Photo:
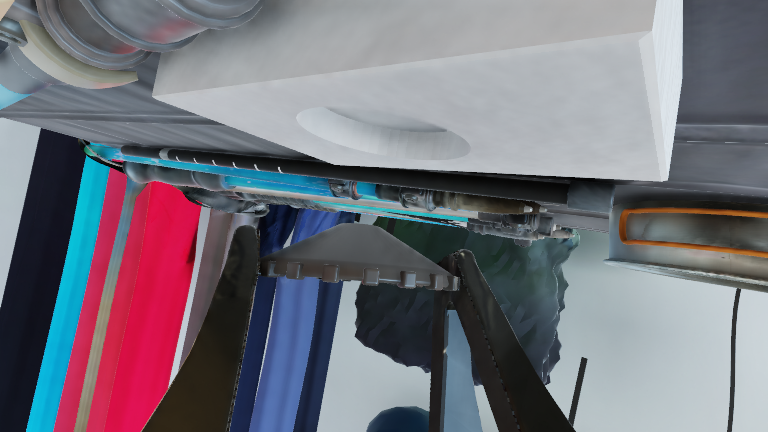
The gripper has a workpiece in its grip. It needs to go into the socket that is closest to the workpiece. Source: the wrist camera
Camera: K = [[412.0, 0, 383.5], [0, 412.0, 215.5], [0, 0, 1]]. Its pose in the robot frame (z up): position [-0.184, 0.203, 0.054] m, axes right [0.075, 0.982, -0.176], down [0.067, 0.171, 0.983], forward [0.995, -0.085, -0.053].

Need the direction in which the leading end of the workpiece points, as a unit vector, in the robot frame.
[0.09, -0.11, -0.99]
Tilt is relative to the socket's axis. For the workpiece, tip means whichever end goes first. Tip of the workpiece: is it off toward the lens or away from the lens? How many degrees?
Away from the lens, 6°
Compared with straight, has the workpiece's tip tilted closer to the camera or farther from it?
Farther from the camera.
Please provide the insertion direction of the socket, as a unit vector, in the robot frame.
[0.00, 0.00, -1.00]
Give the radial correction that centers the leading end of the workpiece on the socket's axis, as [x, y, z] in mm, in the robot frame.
[0.3, 1.9, 0.0]
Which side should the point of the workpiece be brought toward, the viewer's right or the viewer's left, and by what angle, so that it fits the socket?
The viewer's right, 5°
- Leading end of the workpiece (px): (360, 226)
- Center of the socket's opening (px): (383, 137)
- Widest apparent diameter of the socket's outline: 177 px
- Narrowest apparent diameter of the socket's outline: 43 px
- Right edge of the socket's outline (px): (468, 154)
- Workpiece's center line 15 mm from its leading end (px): (355, 282)
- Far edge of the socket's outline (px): (379, 154)
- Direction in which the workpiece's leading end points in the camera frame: [0.08, -0.98, 0.16]
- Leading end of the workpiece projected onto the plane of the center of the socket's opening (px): (376, 136)
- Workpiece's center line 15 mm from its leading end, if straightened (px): (350, 281)
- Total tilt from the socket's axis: 8°
